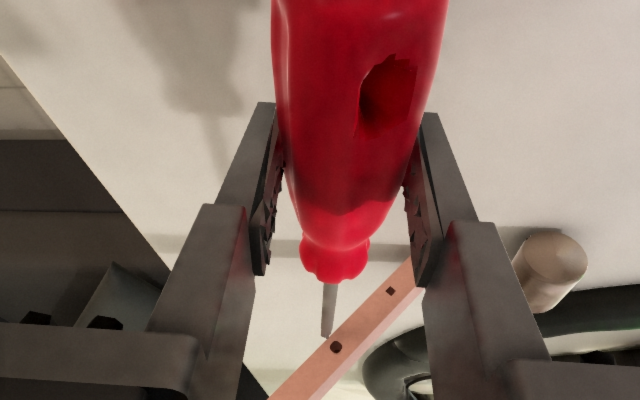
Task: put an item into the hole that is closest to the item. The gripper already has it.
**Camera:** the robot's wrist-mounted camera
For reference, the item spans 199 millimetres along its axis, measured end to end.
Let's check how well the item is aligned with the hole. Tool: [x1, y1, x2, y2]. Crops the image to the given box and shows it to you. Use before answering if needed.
[280, 290, 380, 390]
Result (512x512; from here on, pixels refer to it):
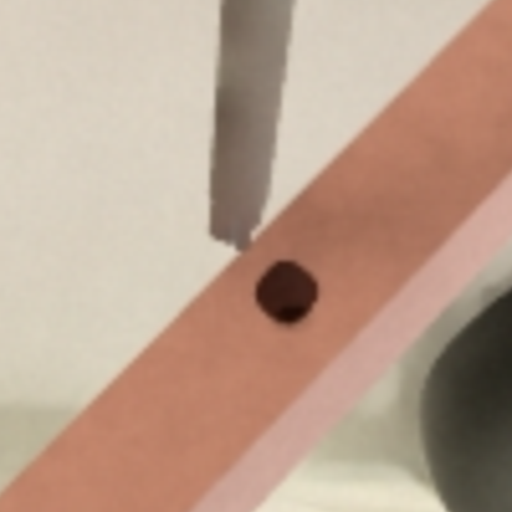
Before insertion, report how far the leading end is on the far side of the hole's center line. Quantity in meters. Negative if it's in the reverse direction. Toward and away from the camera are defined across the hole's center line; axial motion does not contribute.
+0.004
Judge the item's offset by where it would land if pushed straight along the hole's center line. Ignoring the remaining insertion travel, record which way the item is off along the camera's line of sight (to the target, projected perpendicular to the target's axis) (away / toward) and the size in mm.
Away, 4 mm
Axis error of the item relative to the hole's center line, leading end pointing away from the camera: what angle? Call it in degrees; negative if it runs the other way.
+3
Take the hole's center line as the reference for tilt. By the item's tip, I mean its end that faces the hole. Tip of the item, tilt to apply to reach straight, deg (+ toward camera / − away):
3°
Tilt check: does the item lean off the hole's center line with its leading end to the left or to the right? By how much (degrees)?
left, 6°
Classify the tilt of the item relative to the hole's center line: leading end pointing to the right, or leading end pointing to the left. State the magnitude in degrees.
left, 6°
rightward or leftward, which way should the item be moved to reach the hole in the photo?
rightward
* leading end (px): (234, 241)
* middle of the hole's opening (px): (286, 292)
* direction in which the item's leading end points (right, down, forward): [-0.02, 0.56, 0.83]
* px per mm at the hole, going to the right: 9.7
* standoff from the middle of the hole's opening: 0.006 m
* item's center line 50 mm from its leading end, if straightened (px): (190, 46)
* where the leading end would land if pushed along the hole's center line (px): (238, 260)
